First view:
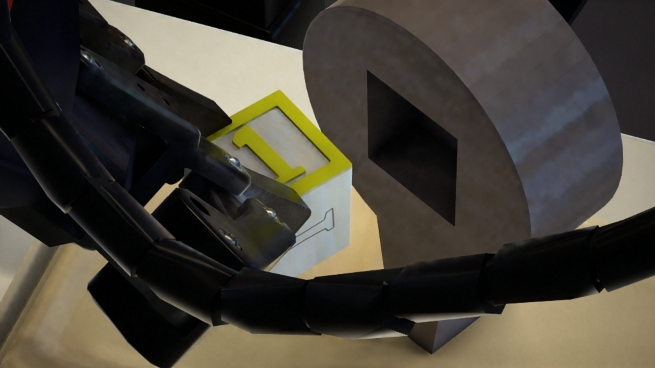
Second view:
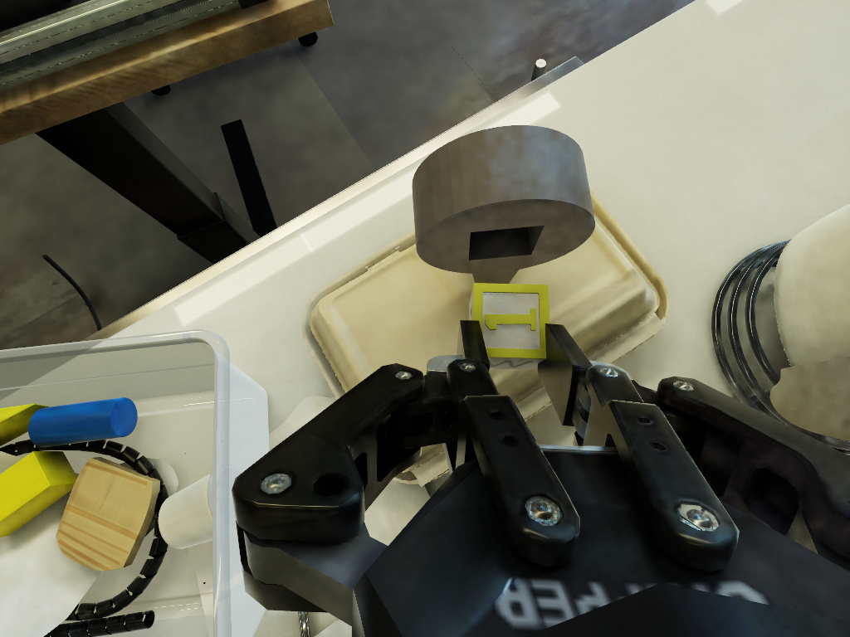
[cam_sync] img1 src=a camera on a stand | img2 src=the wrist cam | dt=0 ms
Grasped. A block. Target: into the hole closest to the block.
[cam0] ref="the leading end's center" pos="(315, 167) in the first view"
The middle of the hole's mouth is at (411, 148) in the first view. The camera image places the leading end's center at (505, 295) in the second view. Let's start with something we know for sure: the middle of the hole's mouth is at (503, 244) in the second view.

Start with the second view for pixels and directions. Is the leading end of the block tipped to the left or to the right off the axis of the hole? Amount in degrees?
Right, 6 degrees
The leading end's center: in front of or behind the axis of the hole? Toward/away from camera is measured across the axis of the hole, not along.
In front
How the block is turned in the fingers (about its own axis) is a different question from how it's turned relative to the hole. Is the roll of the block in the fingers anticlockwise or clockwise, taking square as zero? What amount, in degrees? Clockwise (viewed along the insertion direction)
Anticlockwise, 3 degrees
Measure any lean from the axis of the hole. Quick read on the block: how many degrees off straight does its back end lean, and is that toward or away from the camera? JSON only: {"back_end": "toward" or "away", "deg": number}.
{"back_end": "toward", "deg": 2}
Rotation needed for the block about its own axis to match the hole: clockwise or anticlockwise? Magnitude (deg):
Anticlockwise, 2 degrees
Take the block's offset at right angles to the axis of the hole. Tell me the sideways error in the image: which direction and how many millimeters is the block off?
Left, 2 mm
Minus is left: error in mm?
-2 mm
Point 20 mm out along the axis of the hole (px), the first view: (352, 191)
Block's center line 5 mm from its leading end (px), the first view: (298, 177)
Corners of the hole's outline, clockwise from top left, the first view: (366, 69), (457, 139), (454, 226), (368, 157)
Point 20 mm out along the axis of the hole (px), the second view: (508, 285)
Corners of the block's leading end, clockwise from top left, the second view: (473, 282), (548, 284), (532, 306), (468, 304)
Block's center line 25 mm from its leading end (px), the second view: (505, 354)
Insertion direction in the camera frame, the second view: [-0.07, -0.97, 0.24]
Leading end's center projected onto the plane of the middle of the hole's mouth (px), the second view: (497, 233)
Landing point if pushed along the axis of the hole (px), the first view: (401, 106)
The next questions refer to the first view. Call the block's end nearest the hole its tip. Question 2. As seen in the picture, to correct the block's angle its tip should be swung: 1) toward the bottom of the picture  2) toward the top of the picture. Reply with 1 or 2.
2
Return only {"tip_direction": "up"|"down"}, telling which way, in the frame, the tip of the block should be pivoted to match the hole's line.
{"tip_direction": "up"}
